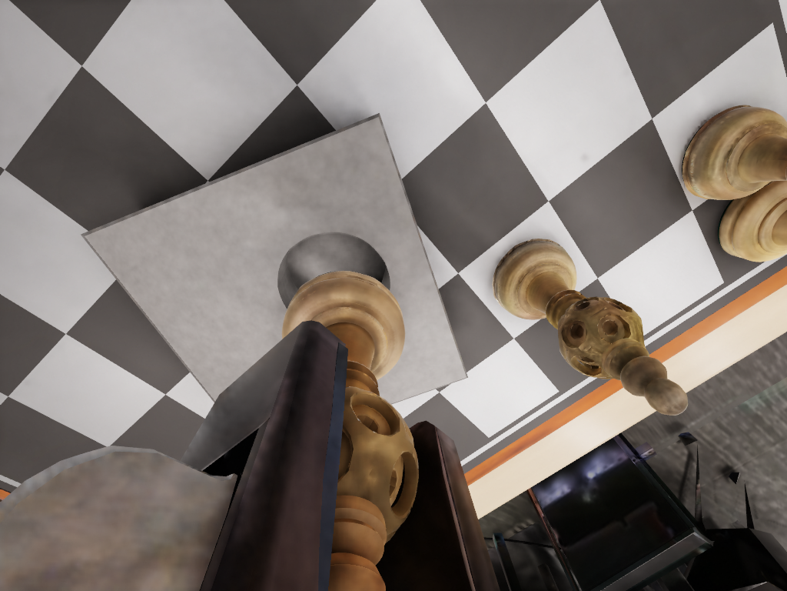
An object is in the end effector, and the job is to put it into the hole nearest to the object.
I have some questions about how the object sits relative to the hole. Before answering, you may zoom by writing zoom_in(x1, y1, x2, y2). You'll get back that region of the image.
zoom_in(220, 200, 470, 450)
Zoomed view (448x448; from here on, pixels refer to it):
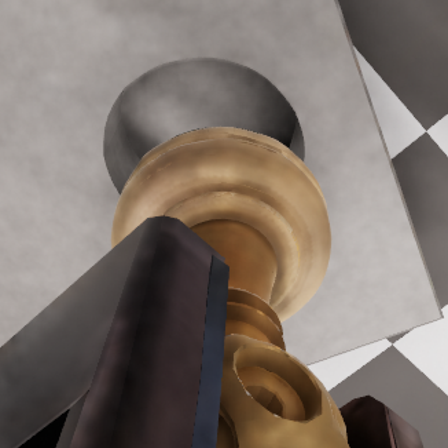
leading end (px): (224, 217)
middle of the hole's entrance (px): (206, 153)
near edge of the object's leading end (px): (233, 121)
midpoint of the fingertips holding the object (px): (227, 380)
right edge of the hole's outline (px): (305, 161)
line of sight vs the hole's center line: 24.1°
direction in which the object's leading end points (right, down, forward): [-0.09, -0.41, 0.91]
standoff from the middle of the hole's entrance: 0.0143 m
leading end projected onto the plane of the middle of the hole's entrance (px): (226, 173)

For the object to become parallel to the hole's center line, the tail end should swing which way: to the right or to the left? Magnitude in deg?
right, 0.7°

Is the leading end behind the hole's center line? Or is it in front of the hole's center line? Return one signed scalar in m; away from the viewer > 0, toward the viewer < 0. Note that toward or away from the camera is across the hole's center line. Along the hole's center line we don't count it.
0.0031

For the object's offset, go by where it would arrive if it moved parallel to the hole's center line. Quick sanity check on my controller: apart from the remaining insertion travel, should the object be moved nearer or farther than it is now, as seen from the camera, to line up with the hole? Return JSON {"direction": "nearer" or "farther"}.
{"direction": "nearer"}
